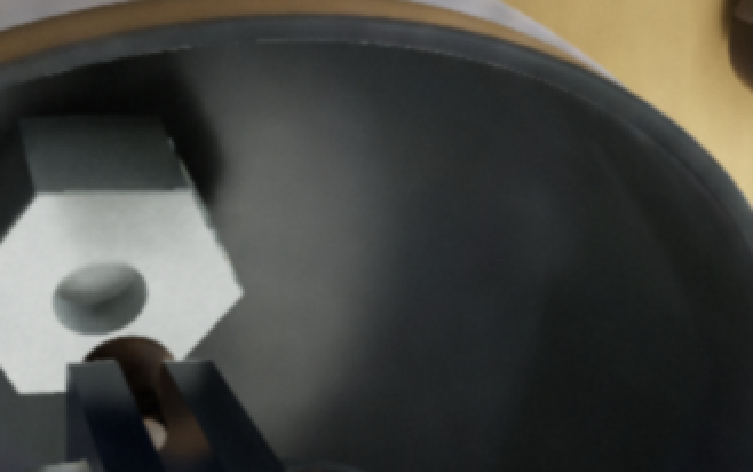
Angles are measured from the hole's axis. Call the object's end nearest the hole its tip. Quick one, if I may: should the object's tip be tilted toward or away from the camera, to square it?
Toward

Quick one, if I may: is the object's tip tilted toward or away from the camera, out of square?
Away

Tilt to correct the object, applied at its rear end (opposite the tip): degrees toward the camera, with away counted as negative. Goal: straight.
-6°

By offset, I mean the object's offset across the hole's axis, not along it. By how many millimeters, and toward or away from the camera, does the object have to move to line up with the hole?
3.6 mm away from the camera.
